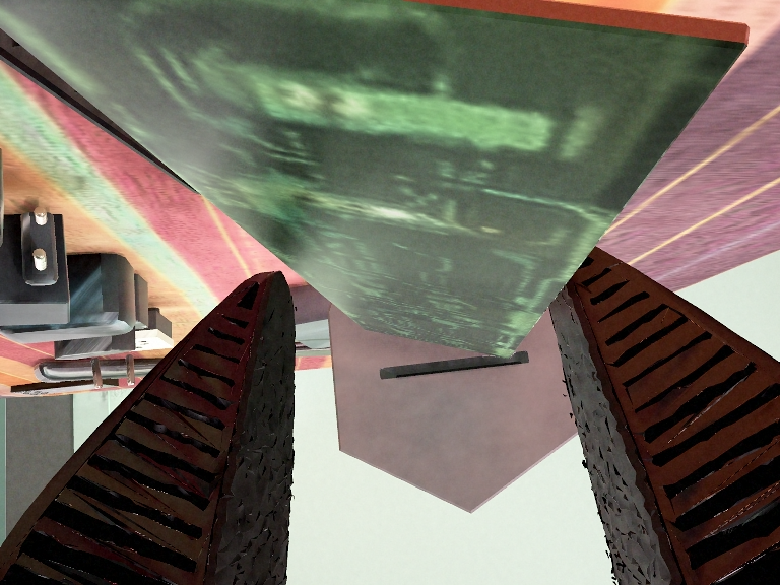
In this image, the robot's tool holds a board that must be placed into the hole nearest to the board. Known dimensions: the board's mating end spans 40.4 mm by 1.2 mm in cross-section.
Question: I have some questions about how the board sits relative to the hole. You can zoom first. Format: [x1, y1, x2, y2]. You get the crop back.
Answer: [200, 100, 590, 490]
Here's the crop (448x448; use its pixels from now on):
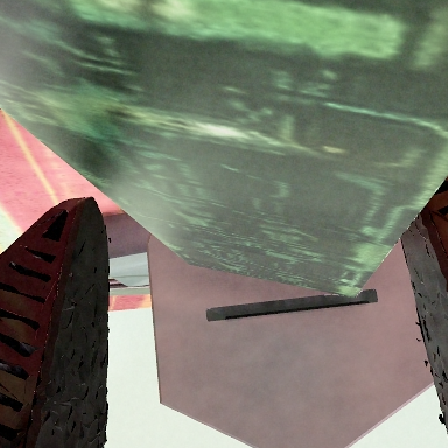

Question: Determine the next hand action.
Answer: Turn the board 18.1° anticlockwise, as seen from its tail end. Shift the board 4.1 mm to the right and 5.7 mm toward the bottom of the picture. Then push it straight in.

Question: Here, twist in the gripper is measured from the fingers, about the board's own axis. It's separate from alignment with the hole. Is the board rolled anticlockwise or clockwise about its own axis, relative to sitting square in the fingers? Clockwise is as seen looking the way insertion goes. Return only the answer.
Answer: Clockwise
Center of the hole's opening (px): (290, 305)
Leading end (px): (270, 278)
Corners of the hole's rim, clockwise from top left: (205, 308), (376, 288), (378, 302), (207, 321)
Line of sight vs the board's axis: 6.8°

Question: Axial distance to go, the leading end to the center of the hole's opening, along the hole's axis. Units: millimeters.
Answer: Can't tell exactly from nearly end-on: probably 0 to 20 mm. A look from the side would settle it.
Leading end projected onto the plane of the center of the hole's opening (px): (273, 282)
